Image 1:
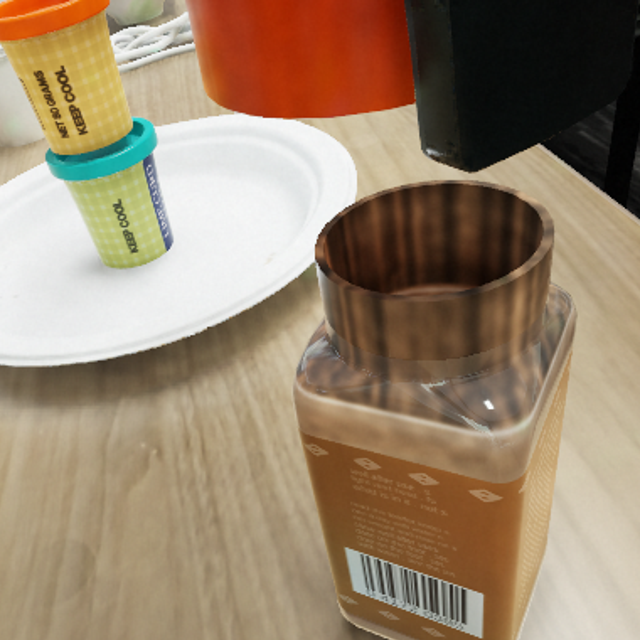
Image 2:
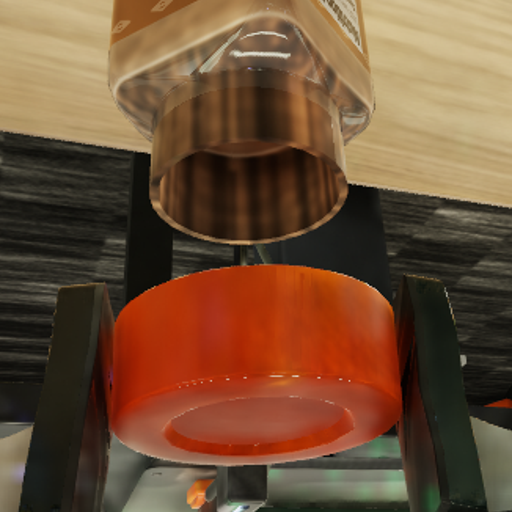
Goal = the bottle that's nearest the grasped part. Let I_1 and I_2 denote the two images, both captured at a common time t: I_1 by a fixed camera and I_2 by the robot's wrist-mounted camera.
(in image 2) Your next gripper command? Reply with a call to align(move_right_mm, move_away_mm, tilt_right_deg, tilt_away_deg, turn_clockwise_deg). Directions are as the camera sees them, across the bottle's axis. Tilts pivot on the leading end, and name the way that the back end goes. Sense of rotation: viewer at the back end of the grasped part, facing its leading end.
align(-0.3, 7.8, 0, 0, 0)
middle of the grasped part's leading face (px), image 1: (370, 47)
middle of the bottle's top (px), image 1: (428, 234)
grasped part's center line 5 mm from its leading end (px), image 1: (367, 5)
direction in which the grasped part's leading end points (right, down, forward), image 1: [0.20, 0.72, 0.66]
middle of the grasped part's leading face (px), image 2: (256, 329)
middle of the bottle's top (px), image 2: (250, 195)
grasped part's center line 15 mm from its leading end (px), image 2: (259, 420)
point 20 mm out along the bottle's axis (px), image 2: (253, 291)
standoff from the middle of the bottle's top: 30.4 mm
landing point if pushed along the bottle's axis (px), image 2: (251, 172)
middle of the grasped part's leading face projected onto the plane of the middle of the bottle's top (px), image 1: (387, 252)
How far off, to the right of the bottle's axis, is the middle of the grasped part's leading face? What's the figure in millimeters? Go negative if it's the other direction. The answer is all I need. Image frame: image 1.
-6.6
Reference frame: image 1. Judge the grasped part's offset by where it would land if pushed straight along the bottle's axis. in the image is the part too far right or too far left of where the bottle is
too far left
